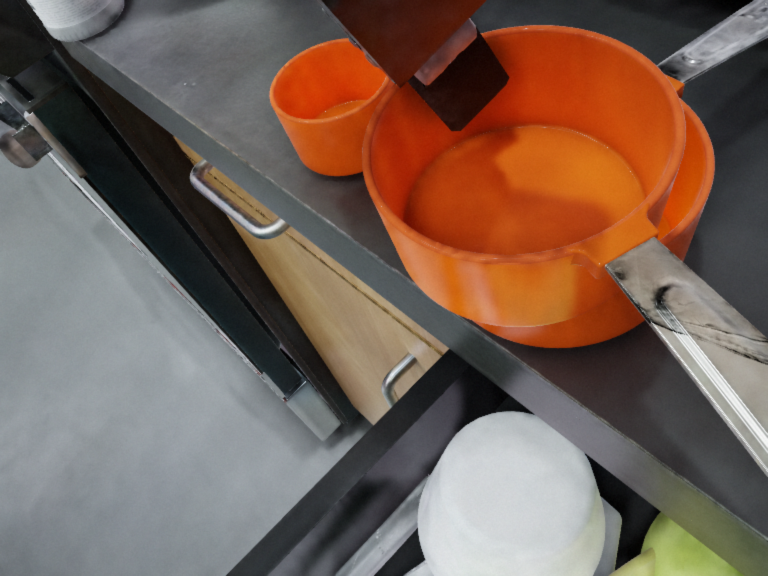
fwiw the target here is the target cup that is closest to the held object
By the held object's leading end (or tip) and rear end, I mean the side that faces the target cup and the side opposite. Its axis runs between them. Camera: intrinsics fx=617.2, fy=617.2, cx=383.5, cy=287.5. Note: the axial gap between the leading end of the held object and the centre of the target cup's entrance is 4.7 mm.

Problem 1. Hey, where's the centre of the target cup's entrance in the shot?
(553, 157)
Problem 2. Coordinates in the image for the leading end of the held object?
(519, 217)
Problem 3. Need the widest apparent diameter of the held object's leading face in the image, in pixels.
258 px
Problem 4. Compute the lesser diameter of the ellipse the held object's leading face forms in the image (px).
204 px
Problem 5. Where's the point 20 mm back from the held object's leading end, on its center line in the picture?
(516, 169)
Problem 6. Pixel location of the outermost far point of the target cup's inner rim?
(549, 69)
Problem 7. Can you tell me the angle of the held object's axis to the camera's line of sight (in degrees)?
37°
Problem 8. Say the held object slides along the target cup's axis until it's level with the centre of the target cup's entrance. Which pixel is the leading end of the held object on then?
(520, 227)
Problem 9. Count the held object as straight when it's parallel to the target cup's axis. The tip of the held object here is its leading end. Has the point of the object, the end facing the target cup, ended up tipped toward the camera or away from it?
Away from it
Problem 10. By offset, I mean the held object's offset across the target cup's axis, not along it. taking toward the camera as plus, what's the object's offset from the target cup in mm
+26.6 mm
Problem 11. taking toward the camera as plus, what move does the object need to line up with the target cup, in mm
-26.6 mm
